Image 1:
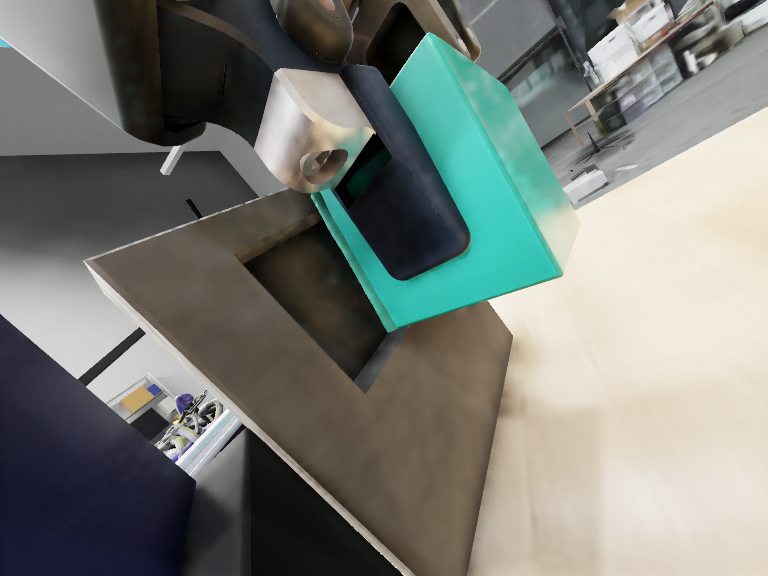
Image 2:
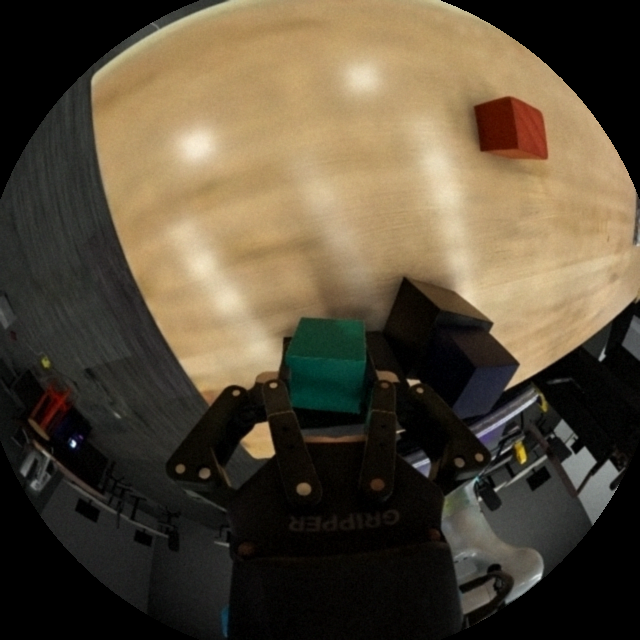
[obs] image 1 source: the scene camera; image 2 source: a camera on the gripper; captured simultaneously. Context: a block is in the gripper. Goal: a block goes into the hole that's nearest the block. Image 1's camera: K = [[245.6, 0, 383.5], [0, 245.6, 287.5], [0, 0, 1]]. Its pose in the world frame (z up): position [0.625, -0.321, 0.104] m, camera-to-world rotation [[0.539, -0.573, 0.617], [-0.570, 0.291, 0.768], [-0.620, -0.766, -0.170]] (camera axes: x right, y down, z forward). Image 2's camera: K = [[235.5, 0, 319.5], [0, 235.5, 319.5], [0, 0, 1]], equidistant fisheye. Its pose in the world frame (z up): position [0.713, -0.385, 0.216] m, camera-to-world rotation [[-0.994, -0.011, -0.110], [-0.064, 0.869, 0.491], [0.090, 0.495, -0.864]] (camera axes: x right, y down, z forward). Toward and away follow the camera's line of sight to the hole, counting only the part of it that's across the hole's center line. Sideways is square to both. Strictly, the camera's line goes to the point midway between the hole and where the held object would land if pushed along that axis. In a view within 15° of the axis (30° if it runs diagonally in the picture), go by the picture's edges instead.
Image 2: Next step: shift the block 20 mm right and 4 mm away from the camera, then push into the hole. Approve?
No. Turn the block 13° counterclockwise, as seen from its rear end. Then make that move, and guide it straight in.

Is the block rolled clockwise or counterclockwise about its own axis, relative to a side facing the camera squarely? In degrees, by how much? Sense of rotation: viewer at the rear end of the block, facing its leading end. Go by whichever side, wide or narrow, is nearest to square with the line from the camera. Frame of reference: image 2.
Clockwise, 5°

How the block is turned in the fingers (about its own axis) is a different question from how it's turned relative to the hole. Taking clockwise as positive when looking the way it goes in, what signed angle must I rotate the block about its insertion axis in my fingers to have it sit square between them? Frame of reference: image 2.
-9°

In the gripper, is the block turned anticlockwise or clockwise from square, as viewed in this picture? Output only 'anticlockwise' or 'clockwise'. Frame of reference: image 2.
clockwise
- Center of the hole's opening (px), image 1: [358, 278]
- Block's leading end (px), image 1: [393, 247]
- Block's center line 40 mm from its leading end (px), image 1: [502, 171]
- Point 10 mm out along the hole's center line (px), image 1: [378, 264]
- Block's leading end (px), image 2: [328, 388]
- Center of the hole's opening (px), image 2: [355, 387]
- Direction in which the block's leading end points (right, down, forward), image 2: [0.01, 0.87, 0.49]
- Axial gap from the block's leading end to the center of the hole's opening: 2 mm
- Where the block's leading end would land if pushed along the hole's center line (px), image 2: [328, 390]
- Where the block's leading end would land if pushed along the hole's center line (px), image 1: [390, 249]

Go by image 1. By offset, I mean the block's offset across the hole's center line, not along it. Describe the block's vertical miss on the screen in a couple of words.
Too far up

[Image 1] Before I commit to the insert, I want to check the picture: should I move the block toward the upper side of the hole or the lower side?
Move it toward the lower side in the picture.

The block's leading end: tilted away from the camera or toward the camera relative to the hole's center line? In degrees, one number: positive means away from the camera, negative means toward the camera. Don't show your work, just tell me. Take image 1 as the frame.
+1
